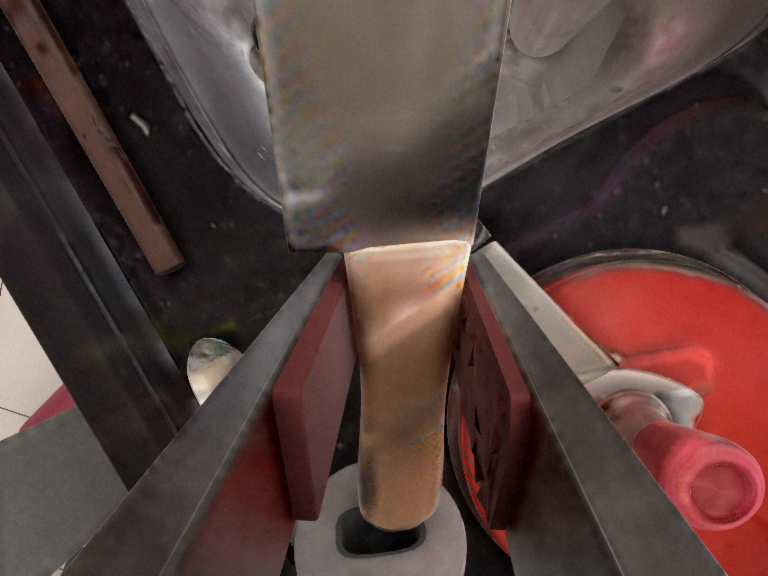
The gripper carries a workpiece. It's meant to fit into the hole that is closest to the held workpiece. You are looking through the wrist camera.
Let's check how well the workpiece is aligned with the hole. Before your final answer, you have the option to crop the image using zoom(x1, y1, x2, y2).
zoom(210, 186, 600, 576)
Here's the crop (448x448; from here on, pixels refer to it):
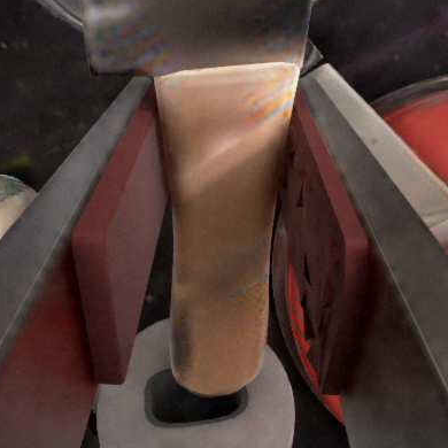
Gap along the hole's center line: 0.0056 m
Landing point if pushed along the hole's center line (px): [215, 385]
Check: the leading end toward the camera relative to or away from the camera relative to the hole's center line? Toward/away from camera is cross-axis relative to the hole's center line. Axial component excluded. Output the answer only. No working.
Away
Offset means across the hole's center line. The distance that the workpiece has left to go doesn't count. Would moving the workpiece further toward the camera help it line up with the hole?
Yes
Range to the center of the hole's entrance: 15.7 cm
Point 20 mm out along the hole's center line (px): [194, 349]
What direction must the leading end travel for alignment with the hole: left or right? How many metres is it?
Left, 0.0064 m
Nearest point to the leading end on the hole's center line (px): [195, 381]
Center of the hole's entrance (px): [195, 393]
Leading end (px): [215, 374]
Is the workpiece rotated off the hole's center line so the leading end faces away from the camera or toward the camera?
Away
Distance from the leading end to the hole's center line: 0.0068 m
